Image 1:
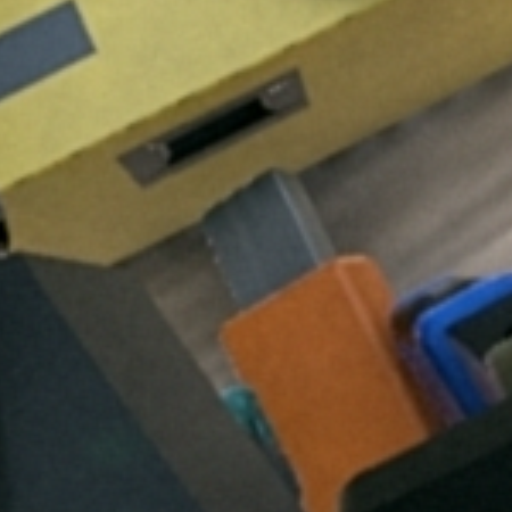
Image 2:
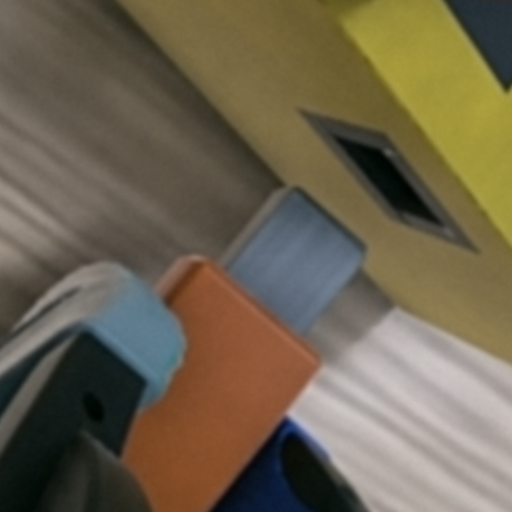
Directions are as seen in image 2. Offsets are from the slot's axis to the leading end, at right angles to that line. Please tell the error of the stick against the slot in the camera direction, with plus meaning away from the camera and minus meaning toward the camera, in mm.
+2.8 mm
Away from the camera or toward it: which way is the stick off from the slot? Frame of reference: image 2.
away
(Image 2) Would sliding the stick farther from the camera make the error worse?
Yes
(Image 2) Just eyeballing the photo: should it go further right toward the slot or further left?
It should go further right.
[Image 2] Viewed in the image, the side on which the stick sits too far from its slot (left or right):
Left
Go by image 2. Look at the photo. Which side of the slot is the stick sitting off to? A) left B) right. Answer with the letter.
A
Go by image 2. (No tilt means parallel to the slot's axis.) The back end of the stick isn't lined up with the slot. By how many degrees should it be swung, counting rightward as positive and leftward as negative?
+2°
